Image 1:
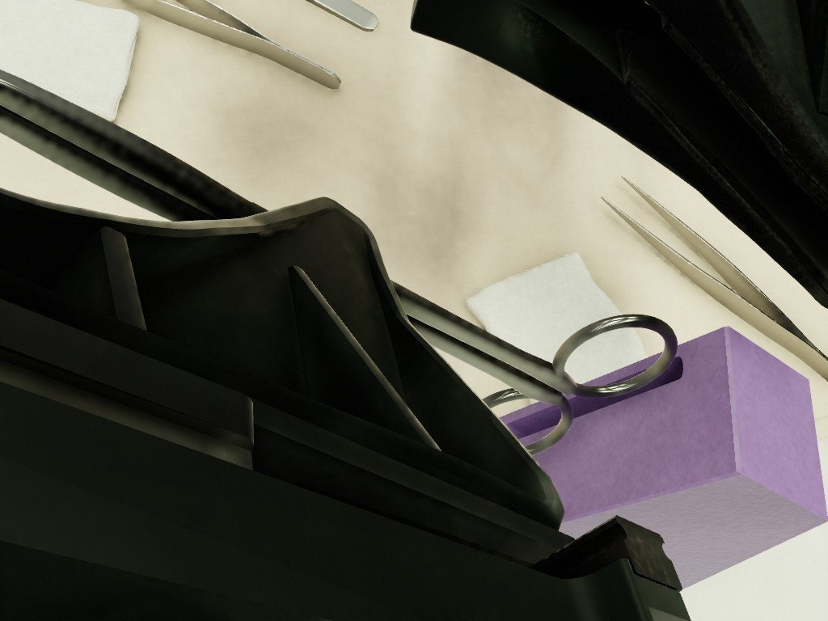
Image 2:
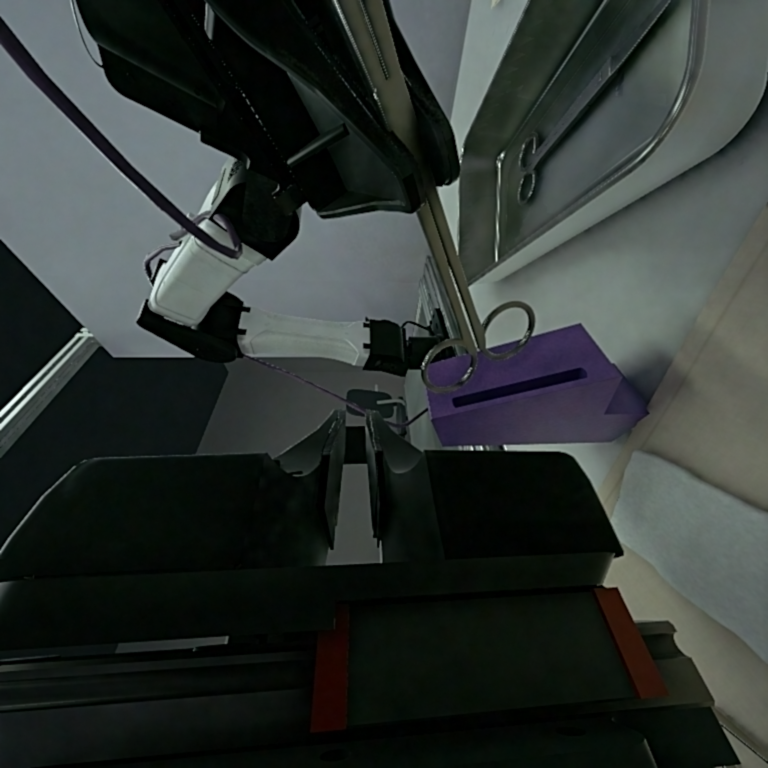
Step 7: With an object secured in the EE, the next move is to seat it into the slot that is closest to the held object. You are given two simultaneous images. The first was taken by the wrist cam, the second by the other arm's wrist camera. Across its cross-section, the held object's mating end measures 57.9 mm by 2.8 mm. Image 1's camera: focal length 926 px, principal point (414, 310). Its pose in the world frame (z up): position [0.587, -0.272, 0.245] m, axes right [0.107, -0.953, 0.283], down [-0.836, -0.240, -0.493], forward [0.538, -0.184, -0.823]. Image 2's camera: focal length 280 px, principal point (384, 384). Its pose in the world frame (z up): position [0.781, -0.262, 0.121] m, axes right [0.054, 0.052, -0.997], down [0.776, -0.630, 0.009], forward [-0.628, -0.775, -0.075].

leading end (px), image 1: (599, 411)
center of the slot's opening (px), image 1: (585, 403)
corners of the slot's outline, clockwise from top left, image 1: (503, 425), (682, 354), (683, 377), (502, 445)
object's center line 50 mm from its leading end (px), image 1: (464, 341)
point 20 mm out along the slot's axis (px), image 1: (530, 374)
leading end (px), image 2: (485, 371)
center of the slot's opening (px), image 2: (515, 388)
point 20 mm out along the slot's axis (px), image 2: (516, 362)
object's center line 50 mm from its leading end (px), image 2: (455, 285)
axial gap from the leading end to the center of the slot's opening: 8 mm
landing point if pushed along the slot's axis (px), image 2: (486, 380)
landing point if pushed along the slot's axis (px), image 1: (620, 422)
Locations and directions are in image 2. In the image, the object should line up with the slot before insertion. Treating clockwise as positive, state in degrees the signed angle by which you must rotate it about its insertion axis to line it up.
+18°
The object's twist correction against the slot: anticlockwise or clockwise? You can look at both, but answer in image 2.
The twist correction is clockwise.
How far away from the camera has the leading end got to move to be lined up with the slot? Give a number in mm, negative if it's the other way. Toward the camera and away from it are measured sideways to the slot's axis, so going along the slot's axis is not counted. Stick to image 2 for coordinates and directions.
-6
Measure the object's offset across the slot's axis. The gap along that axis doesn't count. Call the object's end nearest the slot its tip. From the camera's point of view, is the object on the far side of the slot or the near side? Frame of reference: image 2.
The far side
